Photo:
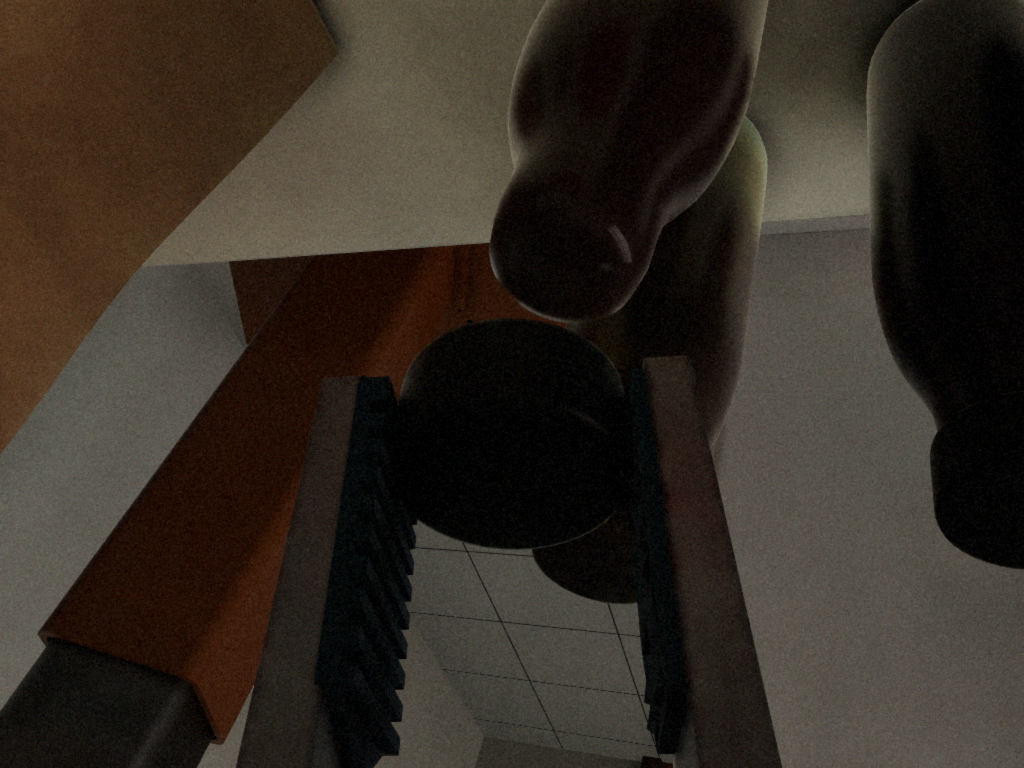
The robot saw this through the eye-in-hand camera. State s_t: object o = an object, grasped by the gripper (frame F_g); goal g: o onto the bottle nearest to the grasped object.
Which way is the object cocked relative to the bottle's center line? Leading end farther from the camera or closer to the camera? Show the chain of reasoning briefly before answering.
Leading end at (513, 400)
10 mm back along its center line: (510, 454)
If it were straight, that would be at (492, 452)
The difference has a component of 3.2 px closer to the camera
At about 4.63 px/mm, that's 3.2 / 4.63 = 0.7 mm
Its back end leans asin(0.7 / 10) = 4° that way, so its leading end points farther from the camera
Answer: Farther
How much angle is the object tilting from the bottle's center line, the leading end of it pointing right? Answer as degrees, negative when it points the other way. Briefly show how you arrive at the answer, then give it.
Leading end at (513, 400)
10 mm back along its center line: (510, 454)
If it were straight, that would be at (492, 452)
The difference has a component of 17.2 px right
At about 7.49 px/mm, that's 17.2 / 7.49 = 2.3 mm
Its back end leans asin(2.3 / 10) = 13° that way, so its leading end points left
Answer: -13
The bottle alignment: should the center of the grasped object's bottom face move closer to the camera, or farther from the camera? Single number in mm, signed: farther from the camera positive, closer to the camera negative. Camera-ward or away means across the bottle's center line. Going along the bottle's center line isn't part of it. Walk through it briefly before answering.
Leading end at (513, 400), bottle at (559, 272)
Gap along the axis ≈ 26.9 mm
Pushed straight on, it lands at (557, 285)
Its miss has a component of 13.0 px farther from the camera
Scale that way ≈ 4.79 px/mm
Offset = 13.0 / 4.79 = 2.7 mm
Answer: -2.7
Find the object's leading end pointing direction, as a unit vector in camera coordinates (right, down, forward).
[0.03, -0.70, 0.71]
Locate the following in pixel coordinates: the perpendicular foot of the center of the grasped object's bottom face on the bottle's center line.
(513, 387)
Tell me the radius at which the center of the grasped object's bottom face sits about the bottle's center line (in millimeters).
2.8 mm
